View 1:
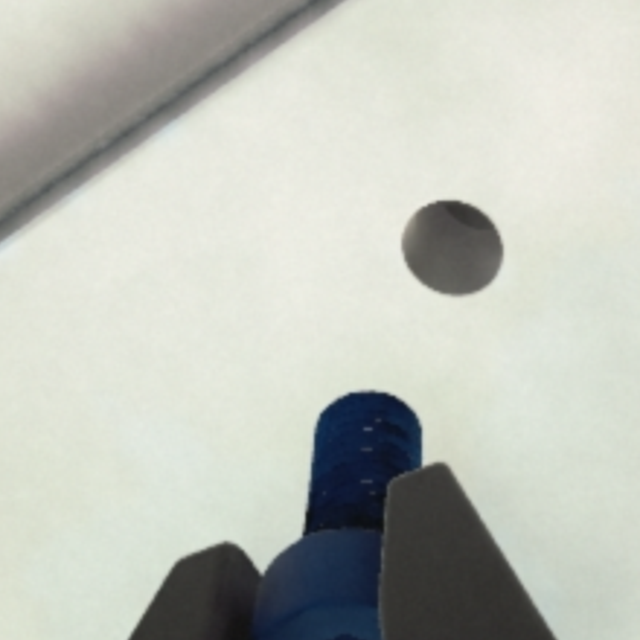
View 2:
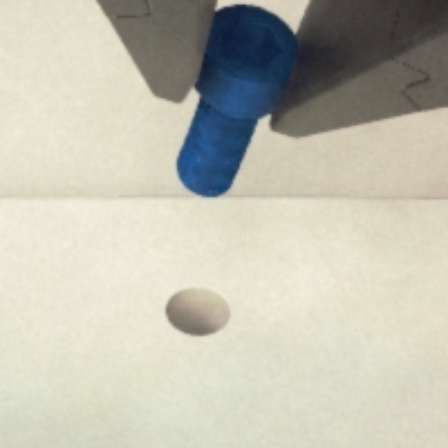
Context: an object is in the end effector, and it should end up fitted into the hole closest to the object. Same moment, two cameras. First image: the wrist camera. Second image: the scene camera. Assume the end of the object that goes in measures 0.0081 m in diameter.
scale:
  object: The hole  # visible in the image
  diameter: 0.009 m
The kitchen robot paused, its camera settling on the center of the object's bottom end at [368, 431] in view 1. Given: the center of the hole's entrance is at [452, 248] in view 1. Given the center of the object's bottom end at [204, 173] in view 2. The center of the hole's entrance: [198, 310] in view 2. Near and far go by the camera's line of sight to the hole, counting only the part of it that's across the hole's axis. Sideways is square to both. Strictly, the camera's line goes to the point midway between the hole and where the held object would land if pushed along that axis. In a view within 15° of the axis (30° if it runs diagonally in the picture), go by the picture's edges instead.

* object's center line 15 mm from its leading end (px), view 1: [357, 552]
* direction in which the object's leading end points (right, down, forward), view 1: [0.05, -0.55, 0.83]
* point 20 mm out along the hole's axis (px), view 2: [206, 213]
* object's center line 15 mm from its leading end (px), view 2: [228, 104]
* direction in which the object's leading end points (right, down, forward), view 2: [-0.18, 0.52, 0.83]
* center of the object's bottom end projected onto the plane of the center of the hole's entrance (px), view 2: [191, 317]
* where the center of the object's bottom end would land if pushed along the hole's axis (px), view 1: [451, 264]
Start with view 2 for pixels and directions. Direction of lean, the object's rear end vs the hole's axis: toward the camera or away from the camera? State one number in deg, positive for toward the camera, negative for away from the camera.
8
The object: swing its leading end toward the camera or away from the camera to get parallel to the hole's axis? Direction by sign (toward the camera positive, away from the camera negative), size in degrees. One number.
8
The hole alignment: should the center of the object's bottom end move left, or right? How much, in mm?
0.8 mm right
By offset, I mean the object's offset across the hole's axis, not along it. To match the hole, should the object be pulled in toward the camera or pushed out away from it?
Pushed out
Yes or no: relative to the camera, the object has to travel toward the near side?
No
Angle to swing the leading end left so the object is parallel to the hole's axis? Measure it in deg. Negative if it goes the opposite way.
-9
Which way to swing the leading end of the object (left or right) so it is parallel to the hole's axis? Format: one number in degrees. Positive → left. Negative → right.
-9
